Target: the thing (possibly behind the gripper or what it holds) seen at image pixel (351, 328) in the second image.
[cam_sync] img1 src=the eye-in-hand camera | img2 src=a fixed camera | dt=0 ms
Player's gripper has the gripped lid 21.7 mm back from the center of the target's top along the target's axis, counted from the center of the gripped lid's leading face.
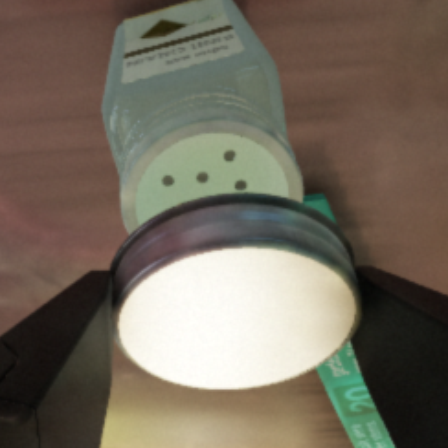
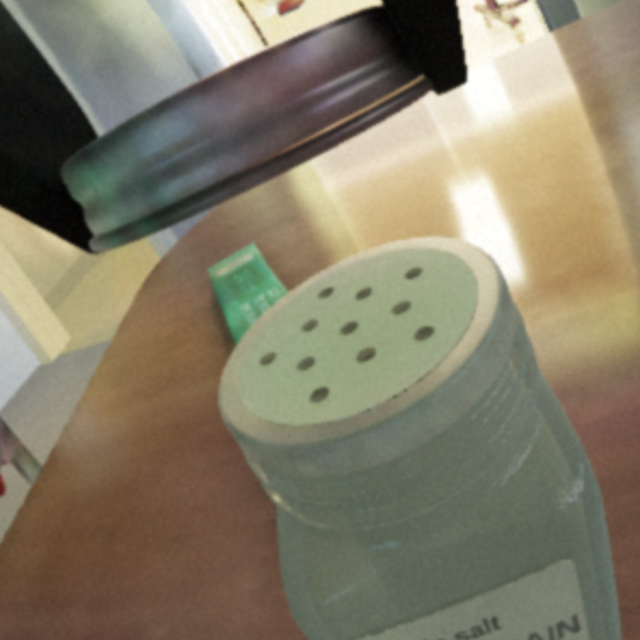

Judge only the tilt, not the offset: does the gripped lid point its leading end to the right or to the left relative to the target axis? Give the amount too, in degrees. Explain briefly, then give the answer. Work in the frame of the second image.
Leading end at (265, 165)
10 mm back along its center line: (226, 88)
If it were straight, that would be at (220, 92)
The difference has a component of 7.2 px to the right
At about 8.64 px/mm, that's 7.2 / 8.64 = 0.8 mm
Its back end leans asin(0.8 / 10) = 5° that way, so its leading end points to the left
Answer: Left, 5 degrees
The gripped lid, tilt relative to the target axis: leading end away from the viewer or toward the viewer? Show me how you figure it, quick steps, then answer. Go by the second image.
Leading end at (265, 165)
10 mm back along its center line: (226, 88)
If it were straight, that would be at (220, 92)
The difference has a component of 2.4 px away from the viewer
At about 1.24 px/mm, that's 2.4 / 1.24 = 1.9 mm
Its back end leans asin(1.9 / 10) = 11° that way, so its leading end points toward the viewer
Answer: Toward
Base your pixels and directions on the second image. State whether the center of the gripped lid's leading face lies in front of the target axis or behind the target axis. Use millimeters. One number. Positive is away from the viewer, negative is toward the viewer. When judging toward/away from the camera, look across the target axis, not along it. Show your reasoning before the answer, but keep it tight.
The second image: leading end at (265, 165), target at (351, 328)
The first image: leading end at (228, 281), target at (212, 204)
Let g be the gap along the axis, d the offset away from the second image's camera, and s the offset to the right in the second image
s ≈ 0.5 mm
In the second image it looks 20.9 mm out along the axis: 0.87 g + 0.5 d = 20.9
In the first image it looks 14.7 mm out along the axis: 0.51 g + 0.85 d + 0.11 s = 14.7
Solving: g = 21.6 mm, d = 4.3 mm
Answer: 4.3
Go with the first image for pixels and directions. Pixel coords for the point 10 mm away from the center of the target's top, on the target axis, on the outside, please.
(217, 229)
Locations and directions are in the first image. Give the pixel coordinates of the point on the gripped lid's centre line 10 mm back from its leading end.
(234, 325)
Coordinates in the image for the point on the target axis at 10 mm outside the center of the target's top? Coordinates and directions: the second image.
(315, 261)
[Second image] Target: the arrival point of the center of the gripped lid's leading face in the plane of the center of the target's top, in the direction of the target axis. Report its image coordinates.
(347, 311)
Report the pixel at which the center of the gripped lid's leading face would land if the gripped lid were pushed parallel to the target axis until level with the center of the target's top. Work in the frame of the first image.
(216, 221)
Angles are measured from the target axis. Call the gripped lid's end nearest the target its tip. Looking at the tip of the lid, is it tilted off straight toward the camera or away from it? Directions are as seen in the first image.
Toward
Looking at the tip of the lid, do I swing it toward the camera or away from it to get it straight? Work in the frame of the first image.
Away
